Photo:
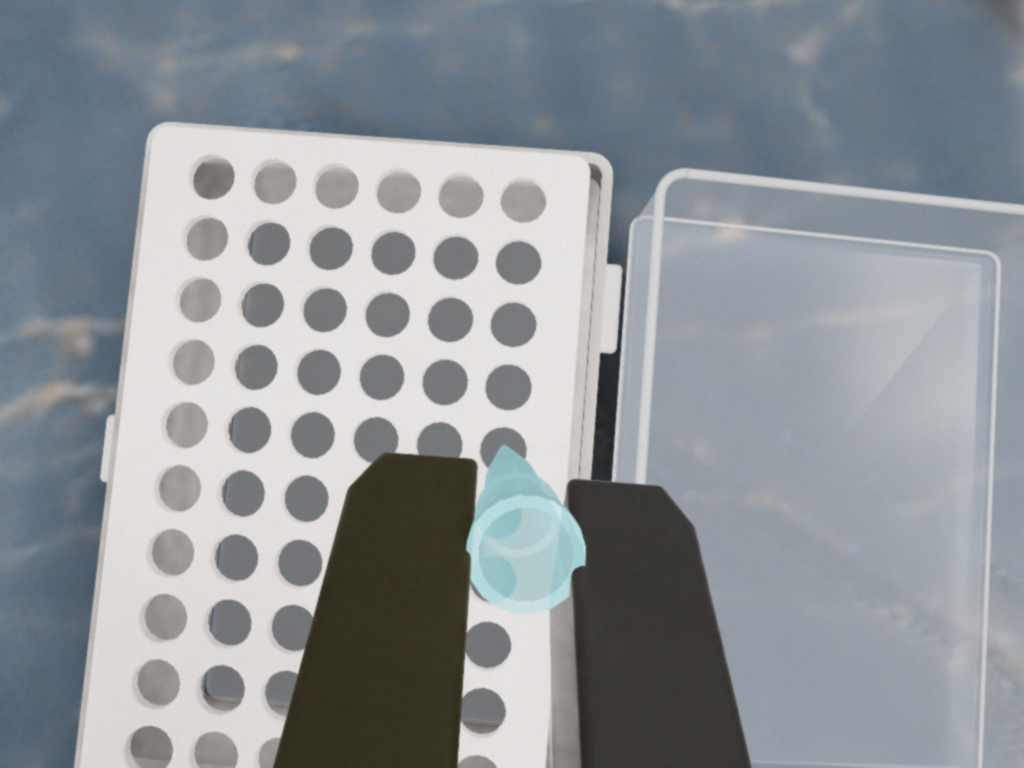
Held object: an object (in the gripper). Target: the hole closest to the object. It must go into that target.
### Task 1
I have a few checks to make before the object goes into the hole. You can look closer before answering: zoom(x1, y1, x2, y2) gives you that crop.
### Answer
zoom(460, 400, 560, 500)
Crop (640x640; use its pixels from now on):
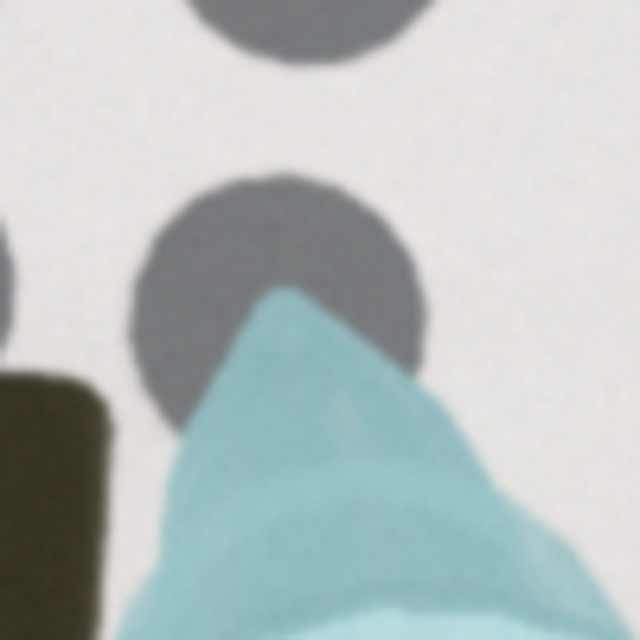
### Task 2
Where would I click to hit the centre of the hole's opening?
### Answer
(275, 324)
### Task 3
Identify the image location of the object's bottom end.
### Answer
(285, 320)
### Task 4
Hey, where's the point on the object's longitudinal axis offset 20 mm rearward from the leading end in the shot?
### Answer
(308, 427)
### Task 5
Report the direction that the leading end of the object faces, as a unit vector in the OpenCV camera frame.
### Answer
[-0.03, -0.04, 1.00]
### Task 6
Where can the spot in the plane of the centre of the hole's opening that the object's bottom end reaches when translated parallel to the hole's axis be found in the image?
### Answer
(288, 319)
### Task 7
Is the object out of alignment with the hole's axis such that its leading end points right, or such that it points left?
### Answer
left
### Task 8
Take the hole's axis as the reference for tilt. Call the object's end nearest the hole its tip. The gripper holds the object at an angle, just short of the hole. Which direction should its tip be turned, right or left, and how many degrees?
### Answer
Right, 2.9 degrees
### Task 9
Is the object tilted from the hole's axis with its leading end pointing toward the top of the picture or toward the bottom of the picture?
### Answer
up
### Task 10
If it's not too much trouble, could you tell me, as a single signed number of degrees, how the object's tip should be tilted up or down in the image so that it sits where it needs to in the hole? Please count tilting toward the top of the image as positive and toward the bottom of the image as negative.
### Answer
-6.4°
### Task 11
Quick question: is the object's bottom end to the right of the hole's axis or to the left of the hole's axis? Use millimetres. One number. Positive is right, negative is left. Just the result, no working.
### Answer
+0.3
